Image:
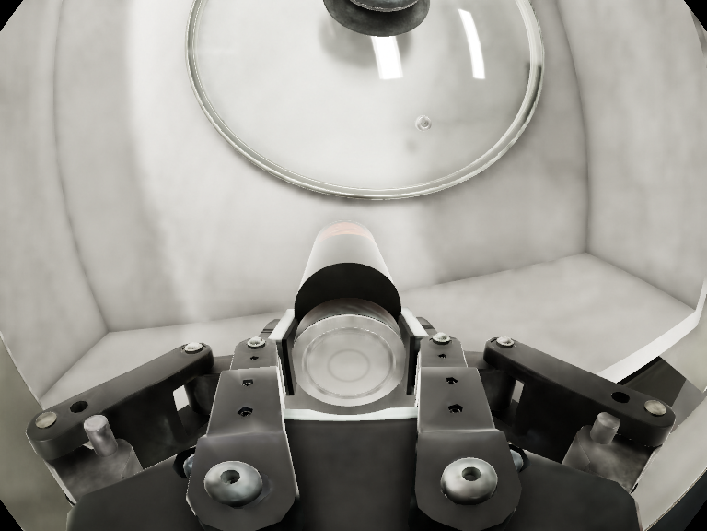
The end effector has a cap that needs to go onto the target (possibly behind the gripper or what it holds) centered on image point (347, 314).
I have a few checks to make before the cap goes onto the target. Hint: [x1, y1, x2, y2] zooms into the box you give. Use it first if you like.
[220, 210, 440, 430]
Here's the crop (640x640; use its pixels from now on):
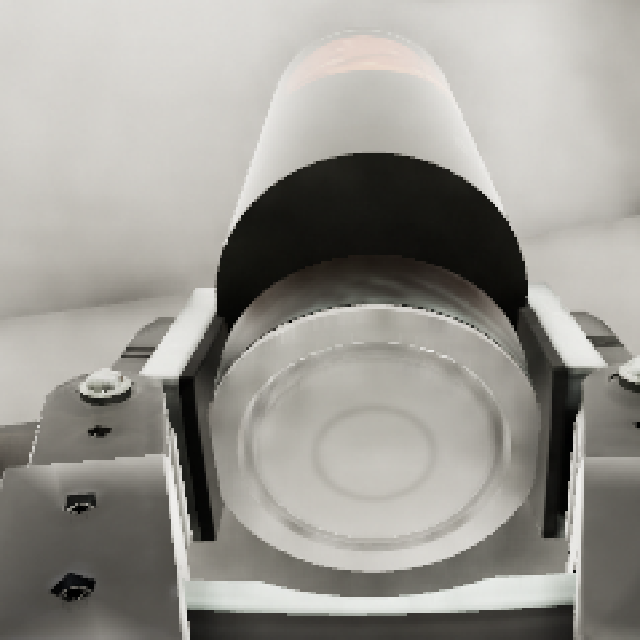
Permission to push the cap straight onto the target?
Not yet. Move the cap 11.6 mm closer to the camera. Then guide it straight on.
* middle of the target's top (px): x=372, y=302
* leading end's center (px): x=372, y=394
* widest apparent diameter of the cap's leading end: 307 px
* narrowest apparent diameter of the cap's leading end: 252 px
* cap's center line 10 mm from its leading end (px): x=374, y=441
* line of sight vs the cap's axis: 35 degrees
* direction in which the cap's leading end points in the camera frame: [-0.03, -0.33, 0.94]
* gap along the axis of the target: 3.5 mm
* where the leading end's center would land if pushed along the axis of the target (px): x=372, y=379
